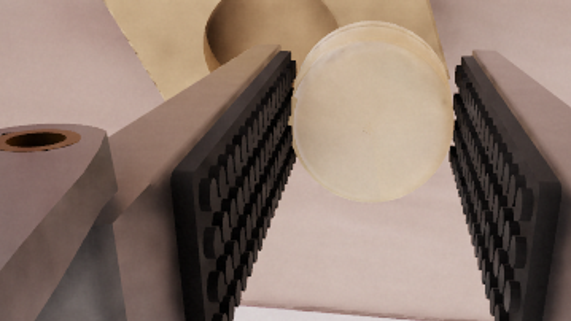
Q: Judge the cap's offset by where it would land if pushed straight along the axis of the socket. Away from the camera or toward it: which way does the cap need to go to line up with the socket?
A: away
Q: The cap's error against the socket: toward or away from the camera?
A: Toward
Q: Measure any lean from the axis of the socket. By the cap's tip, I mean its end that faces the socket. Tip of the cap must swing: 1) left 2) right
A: 1
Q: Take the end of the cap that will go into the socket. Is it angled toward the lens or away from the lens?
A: Away from the lens
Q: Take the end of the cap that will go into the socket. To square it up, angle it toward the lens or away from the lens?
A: Toward the lens
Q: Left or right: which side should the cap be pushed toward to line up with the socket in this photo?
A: left
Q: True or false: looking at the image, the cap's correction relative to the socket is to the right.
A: False
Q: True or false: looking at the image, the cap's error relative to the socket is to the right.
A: True
